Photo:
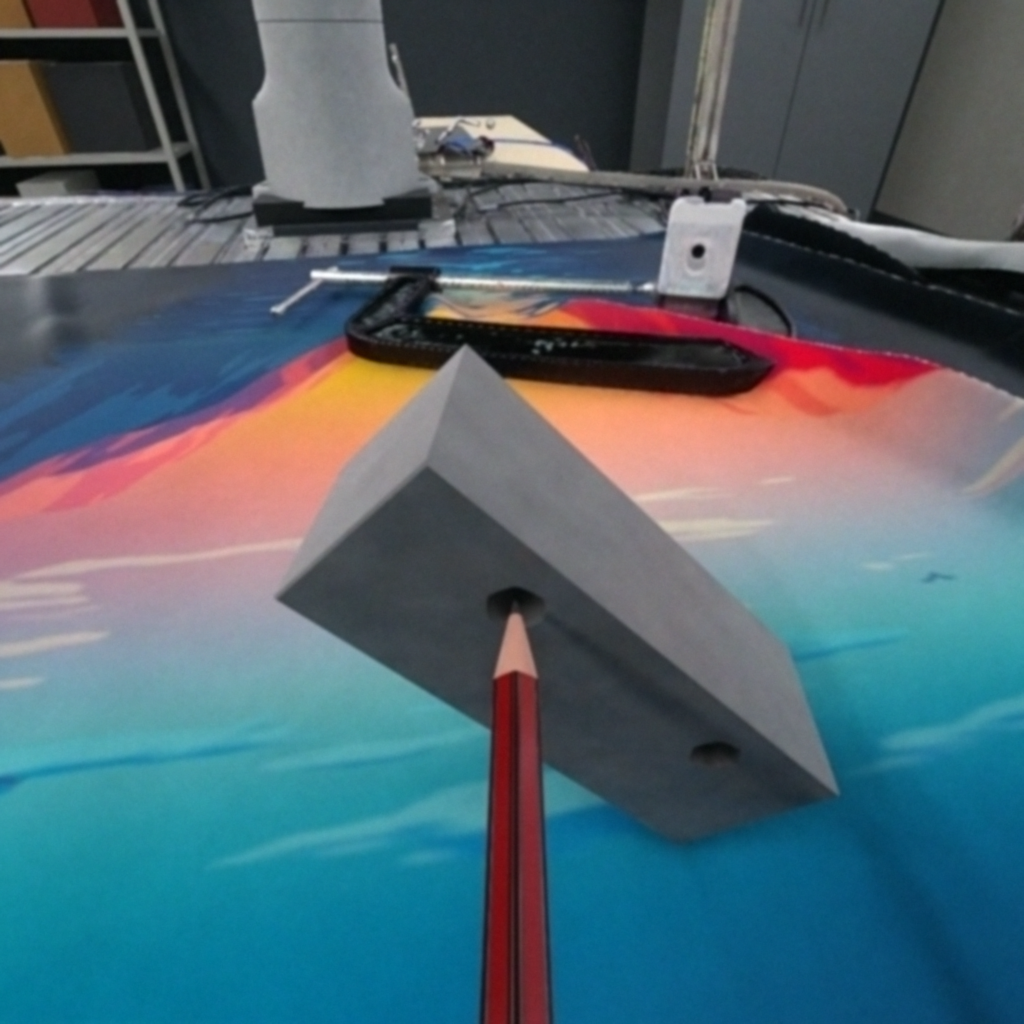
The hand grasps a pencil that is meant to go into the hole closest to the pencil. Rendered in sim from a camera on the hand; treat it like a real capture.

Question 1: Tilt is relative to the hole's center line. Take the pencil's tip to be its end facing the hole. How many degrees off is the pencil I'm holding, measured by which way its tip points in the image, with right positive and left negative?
-4°
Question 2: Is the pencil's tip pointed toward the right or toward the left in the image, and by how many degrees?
Toward the left, 4°
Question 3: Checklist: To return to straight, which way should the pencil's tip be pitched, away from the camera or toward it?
The tip should be pitched 7° toward the camera.
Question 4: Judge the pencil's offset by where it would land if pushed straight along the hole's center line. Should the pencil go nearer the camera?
No
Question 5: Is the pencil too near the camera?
Yes
